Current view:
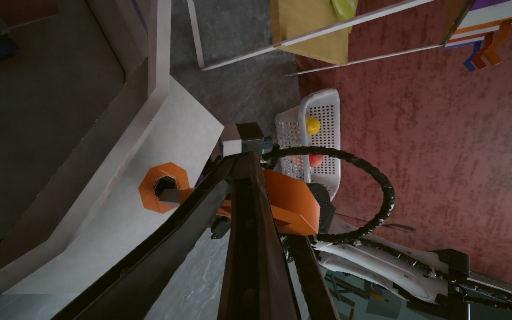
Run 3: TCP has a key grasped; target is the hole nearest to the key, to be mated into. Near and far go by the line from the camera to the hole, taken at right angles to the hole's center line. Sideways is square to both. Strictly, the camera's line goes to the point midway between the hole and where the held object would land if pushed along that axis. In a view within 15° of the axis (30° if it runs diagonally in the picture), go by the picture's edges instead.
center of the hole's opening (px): (166, 187)
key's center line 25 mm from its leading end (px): (191, 199)
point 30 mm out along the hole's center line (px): (193, 197)
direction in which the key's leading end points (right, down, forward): [-0.85, 0.05, 0.52]
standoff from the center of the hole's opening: 5.2 mm
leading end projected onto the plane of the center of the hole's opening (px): (160, 195)
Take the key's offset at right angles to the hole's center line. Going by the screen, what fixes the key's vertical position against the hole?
Bring it higher
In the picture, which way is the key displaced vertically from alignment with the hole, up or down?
Down
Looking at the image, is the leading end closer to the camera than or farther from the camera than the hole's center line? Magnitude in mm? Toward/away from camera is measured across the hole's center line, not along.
1.4 mm closer
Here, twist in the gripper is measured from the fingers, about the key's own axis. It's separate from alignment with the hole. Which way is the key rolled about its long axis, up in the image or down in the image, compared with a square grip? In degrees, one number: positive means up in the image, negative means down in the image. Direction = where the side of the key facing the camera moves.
-6
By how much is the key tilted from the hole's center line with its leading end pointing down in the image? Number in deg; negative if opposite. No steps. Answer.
11
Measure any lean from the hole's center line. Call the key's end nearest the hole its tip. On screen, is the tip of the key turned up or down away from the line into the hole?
down
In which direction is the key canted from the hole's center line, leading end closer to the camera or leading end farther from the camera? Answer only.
closer
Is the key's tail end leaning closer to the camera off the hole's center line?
no
